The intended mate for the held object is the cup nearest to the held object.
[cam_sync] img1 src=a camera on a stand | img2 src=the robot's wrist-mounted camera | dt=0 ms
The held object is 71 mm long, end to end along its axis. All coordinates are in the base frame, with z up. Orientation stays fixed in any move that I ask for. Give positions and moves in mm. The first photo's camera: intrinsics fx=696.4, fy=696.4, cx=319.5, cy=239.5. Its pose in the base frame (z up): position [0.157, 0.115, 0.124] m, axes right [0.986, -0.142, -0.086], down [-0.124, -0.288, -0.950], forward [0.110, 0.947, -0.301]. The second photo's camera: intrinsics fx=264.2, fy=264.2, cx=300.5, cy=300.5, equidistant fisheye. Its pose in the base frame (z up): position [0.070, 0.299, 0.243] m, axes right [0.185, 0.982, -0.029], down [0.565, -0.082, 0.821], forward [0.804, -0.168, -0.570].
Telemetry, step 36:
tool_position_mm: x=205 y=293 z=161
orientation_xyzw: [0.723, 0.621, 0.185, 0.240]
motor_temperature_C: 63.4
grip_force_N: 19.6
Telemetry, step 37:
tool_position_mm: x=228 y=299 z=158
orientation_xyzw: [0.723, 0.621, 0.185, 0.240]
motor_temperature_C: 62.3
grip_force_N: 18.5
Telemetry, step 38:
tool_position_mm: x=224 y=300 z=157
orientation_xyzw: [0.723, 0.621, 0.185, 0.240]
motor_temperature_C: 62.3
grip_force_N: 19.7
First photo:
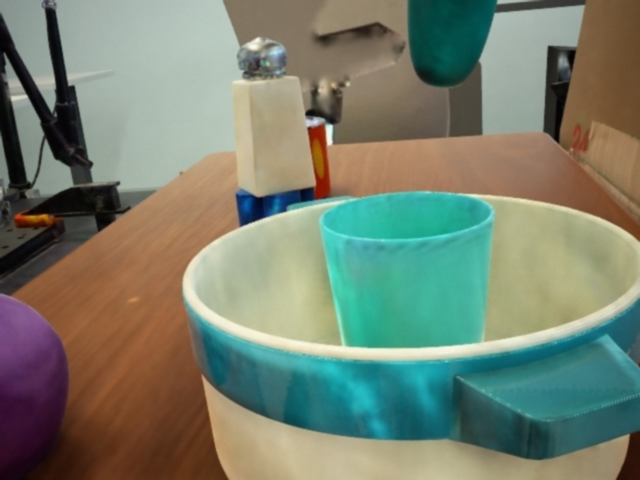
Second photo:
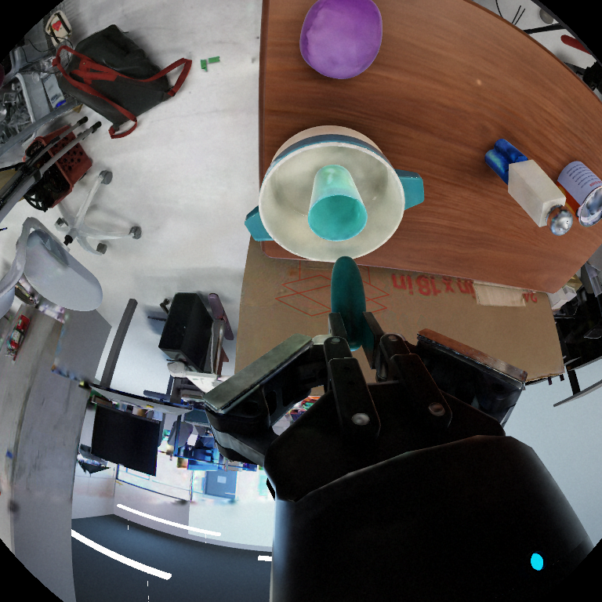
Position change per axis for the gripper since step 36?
x=19 y=7 z=-4
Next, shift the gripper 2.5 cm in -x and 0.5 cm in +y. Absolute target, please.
x=199 y=305 z=157
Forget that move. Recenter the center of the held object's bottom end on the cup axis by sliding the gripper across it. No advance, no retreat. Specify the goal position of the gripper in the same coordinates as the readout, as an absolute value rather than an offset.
x=212 y=298 z=157
